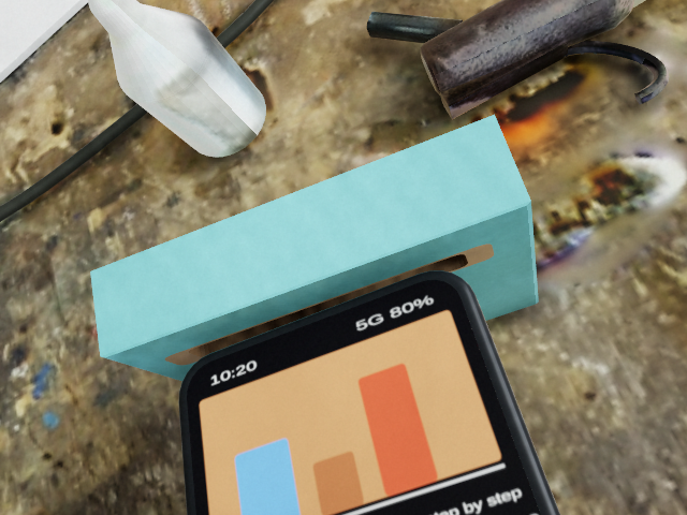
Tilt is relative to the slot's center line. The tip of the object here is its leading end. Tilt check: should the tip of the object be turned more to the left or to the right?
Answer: left
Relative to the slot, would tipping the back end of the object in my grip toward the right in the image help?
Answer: Yes
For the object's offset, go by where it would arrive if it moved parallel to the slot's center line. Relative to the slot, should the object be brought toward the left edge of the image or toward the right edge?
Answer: It should be brought toward the right edge.
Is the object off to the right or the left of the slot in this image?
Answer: The left
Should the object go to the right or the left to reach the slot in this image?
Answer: The right
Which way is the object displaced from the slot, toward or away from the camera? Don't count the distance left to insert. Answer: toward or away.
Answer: toward
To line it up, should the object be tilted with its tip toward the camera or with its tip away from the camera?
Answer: Tilt it 11.5° with its tip toward the camera.
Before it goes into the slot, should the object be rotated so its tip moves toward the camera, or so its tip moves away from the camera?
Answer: It should be rotated so its tip moves toward the camera.
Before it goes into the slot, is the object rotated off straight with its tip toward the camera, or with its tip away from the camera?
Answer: It's rotated with its tip away from the camera.
